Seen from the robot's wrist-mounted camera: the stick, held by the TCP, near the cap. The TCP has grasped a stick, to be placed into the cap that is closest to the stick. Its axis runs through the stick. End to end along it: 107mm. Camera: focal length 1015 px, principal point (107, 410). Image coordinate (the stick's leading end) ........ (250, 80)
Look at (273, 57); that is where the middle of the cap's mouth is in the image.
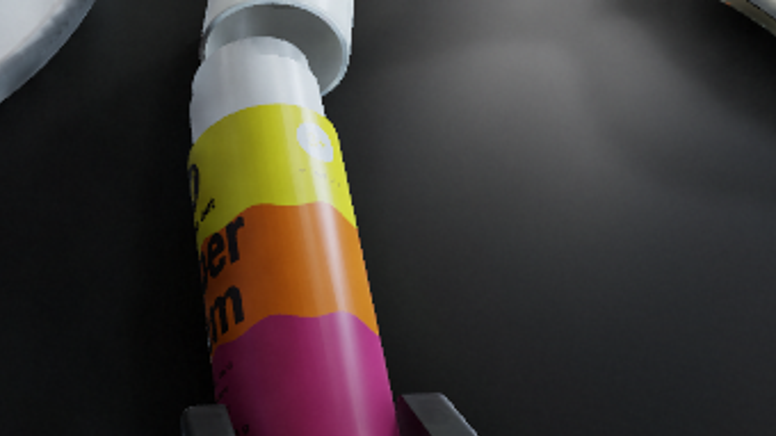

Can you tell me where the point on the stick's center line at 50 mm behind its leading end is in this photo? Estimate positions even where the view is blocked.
(283, 282)
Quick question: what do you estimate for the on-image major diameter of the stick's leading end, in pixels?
119 px
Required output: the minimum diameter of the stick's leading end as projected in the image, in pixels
84 px
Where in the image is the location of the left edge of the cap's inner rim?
(204, 50)
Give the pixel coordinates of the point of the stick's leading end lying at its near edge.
(255, 35)
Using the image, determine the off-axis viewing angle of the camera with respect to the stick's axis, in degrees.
46°
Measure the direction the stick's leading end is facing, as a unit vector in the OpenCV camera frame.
[-0.06, -0.89, 0.46]
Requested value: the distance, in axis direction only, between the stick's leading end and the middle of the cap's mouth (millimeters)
4.4 mm
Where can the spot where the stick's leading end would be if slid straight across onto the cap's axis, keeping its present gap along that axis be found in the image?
(270, 73)
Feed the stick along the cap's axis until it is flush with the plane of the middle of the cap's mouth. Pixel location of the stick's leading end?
(252, 64)
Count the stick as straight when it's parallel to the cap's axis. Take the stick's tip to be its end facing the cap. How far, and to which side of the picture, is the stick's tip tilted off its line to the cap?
13° to the left
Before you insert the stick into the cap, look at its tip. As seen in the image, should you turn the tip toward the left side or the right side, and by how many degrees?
The right side, 13 degrees
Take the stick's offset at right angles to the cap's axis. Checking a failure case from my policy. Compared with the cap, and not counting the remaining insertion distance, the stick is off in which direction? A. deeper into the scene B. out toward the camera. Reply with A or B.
A
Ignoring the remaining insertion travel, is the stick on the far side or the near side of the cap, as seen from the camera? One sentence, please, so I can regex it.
It is on the far side.
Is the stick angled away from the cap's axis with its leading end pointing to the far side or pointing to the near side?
far side
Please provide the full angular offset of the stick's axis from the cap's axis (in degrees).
13°
